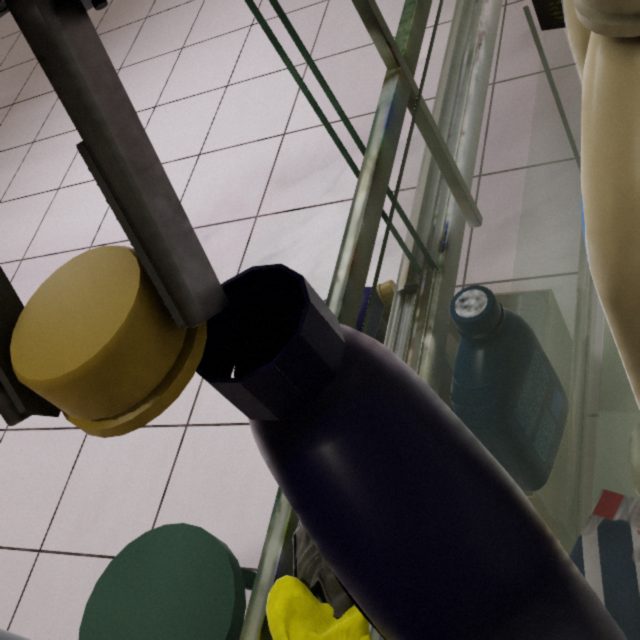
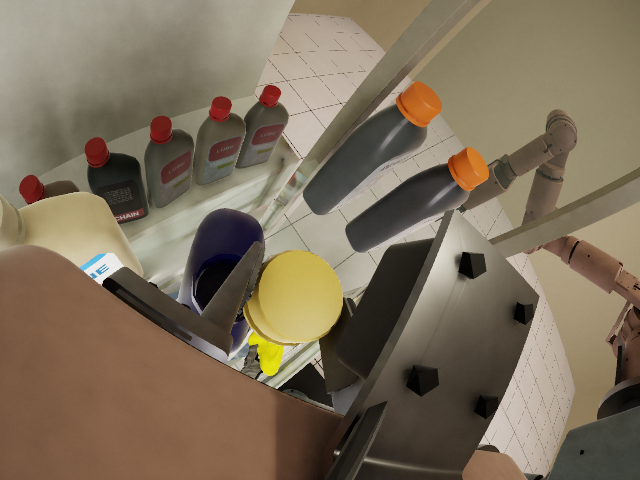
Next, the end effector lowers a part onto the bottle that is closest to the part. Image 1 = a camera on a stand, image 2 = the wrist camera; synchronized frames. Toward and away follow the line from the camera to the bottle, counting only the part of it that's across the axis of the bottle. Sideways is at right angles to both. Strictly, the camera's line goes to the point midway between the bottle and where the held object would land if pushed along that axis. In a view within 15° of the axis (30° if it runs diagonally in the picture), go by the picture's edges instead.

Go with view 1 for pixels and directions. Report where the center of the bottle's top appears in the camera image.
(246, 320)

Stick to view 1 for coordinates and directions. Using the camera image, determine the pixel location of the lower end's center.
(135, 360)

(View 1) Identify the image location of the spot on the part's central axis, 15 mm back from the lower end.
(99, 330)

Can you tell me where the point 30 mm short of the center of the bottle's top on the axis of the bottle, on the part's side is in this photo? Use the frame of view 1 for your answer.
(183, 255)

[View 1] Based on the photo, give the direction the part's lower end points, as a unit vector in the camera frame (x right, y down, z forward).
[0.46, 0.55, 0.70]

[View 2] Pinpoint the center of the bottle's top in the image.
(228, 286)

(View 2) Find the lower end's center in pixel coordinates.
(284, 302)

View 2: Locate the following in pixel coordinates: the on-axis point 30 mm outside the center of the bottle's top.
(237, 273)

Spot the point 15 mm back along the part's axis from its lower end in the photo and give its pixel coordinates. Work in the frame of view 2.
(295, 297)

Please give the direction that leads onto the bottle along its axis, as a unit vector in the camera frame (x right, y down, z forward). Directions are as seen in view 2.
[-0.43, 0.33, 0.84]

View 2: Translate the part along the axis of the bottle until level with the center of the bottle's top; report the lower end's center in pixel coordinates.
(278, 304)

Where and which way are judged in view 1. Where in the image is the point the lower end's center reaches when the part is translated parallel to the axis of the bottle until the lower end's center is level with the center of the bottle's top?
(160, 381)

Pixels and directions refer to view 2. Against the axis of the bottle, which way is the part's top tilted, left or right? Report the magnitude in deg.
0°

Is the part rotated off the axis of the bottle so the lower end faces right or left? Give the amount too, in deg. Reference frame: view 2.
0°

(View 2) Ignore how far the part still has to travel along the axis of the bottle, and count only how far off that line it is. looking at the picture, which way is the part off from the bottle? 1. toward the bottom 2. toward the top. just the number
1

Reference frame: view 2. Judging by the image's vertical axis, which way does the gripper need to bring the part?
Up

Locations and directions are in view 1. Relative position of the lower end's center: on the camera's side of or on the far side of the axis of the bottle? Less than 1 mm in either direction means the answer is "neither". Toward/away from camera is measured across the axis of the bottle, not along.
Far side
